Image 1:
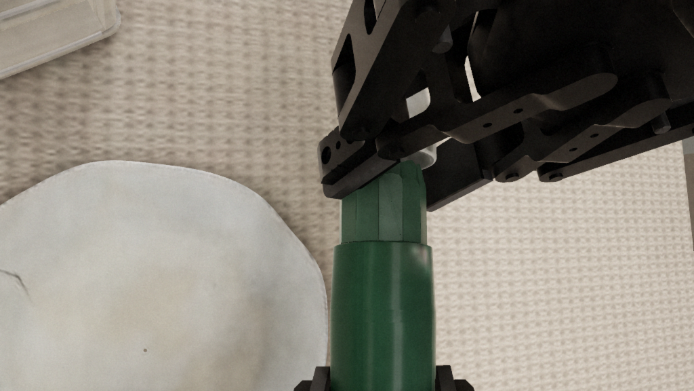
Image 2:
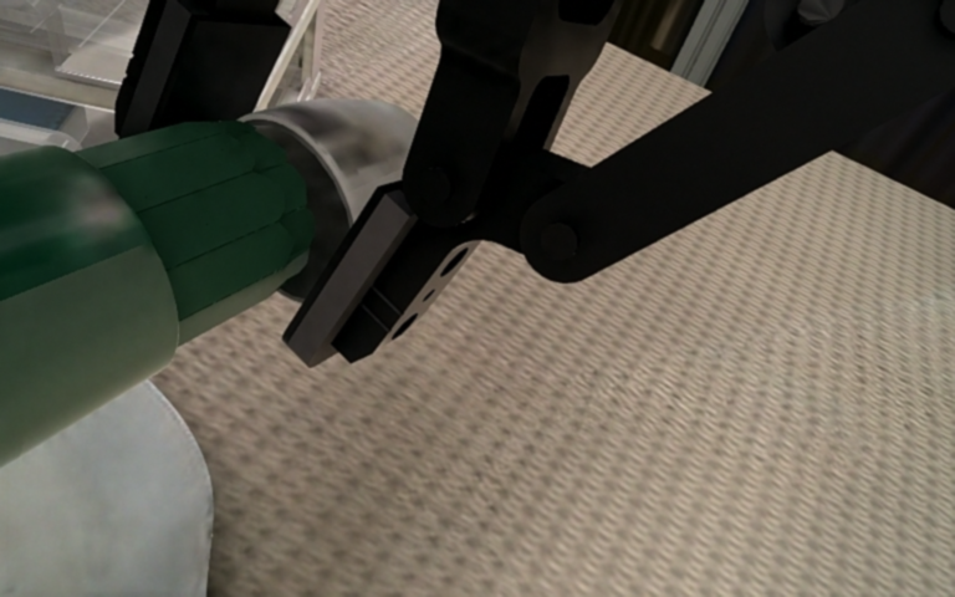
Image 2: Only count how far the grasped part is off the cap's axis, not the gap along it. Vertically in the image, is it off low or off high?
High

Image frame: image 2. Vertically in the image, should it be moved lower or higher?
Lower
